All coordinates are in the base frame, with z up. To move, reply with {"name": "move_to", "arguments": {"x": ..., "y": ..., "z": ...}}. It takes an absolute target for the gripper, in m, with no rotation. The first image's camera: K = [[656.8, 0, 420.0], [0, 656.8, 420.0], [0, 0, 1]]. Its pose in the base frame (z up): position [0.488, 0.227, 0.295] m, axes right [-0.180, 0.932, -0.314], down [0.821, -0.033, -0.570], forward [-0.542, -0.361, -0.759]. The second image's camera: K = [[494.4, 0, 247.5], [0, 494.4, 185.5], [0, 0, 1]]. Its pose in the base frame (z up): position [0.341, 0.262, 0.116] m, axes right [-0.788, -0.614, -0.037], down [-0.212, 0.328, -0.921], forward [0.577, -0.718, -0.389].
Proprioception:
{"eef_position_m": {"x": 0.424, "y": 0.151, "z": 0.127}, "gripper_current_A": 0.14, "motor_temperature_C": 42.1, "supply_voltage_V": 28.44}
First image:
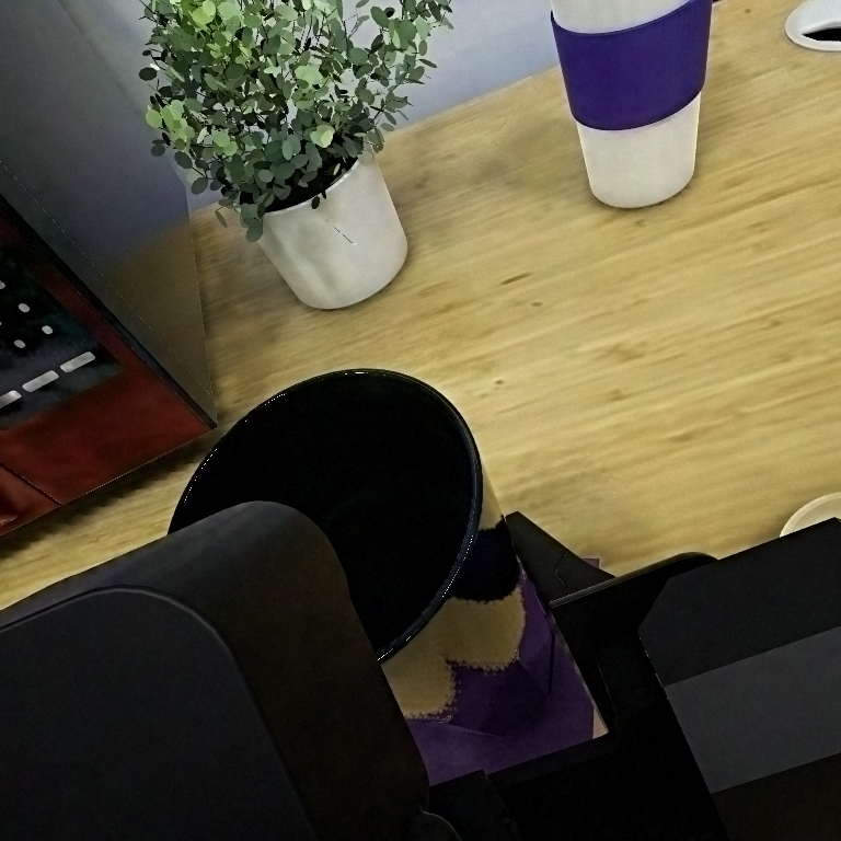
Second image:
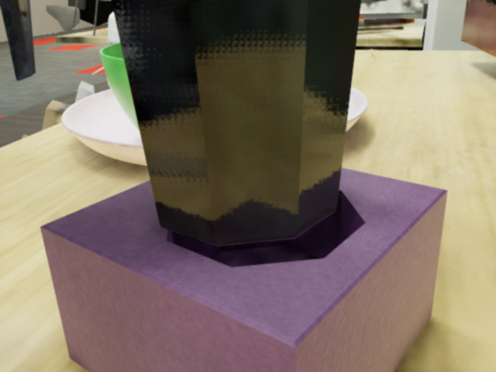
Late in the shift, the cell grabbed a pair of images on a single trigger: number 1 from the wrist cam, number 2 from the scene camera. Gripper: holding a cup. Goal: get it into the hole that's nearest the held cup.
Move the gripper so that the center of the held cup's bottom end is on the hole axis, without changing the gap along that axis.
{"name": "move_to", "arguments": {"x": 0.420, "y": 0.148, "z": 0.127}}
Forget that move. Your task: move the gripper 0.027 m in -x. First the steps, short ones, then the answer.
Now at {"x": 0.424, "y": 0.151, "z": 0.127}
Move by {"x": -0.027, "y": 0.000, "z": 0.000}
x: 0.424 - 0.027 = 0.397
y: 0.151 + 0.000 = 0.151
z: 0.127 + 0.000 = 0.127
Answer: {"name": "move_to", "arguments": {"x": 0.397, "y": 0.151, "z": 0.127}}
